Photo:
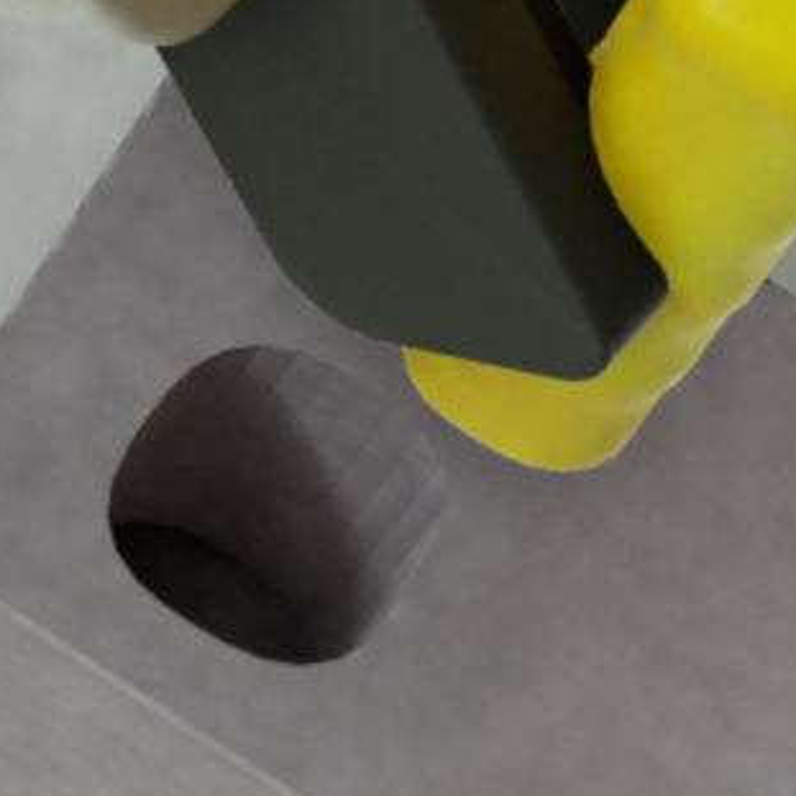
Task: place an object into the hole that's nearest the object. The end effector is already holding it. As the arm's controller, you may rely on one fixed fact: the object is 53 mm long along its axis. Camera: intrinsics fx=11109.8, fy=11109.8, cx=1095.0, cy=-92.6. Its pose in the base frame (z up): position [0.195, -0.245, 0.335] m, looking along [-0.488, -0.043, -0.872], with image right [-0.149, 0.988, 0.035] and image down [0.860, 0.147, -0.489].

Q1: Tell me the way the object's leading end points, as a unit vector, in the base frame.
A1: [-0.07, -0.28, -0.96]

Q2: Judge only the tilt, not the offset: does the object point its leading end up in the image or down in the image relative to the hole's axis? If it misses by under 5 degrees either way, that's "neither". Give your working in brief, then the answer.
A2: Leading end at (529, 360)
30 mm back along its center line: (693, 148)
If it were straight, that would be at (698, 138)
The difference has a component of 10.7 px down in the image
At about 19.73 px/mm, that's 10.7 / 19.73 = 0.5 mm
Its rear end leans asin(0.5 / 30) = 1° that way, so its leading end points up in the image
=> neither

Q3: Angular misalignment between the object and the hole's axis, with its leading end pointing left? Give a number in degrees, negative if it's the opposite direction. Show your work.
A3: Leading end at (529, 360)
30 mm back along its center line: (693, 148)
If it were straight, that would be at (698, 138)
The difference has a component of 5.2 px left
At about 20.66 px/mm, that's 5.2 / 20.66 = 0.3 mm
Its rear end leans asin(0.3 / 30) = 1° that way, so its leading end points right
=> -1

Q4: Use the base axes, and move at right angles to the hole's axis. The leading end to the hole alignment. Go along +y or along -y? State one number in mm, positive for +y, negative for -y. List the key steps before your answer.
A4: Move right ≈ -6.1 mm, along [-0.17, 0.95, -0.27]
Move down in the image ≈ -0.9 mm, along [0.98, 0.15, -0.10]
y: -6.1 × 0.95 + -0.9 × 0.15 = -5.9 mm
=> -5.9

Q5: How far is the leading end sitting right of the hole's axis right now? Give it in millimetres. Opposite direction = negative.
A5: 6.1

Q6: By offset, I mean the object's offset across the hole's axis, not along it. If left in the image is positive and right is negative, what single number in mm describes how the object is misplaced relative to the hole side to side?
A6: -6.1 mm

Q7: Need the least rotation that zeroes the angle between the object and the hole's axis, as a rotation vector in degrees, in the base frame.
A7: [0, -1, 0]

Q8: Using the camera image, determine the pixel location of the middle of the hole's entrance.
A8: (280, 505)

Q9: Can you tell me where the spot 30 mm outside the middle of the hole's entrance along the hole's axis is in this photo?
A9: (431, 300)

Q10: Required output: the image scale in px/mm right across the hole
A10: 19.1

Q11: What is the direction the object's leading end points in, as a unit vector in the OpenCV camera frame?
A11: [-0.30, 0.37, 0.88]

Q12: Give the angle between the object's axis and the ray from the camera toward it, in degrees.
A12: 25

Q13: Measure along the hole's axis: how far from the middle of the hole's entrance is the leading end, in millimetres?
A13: 25.9 mm

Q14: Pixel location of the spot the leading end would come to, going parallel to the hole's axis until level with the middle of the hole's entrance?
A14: (396, 534)
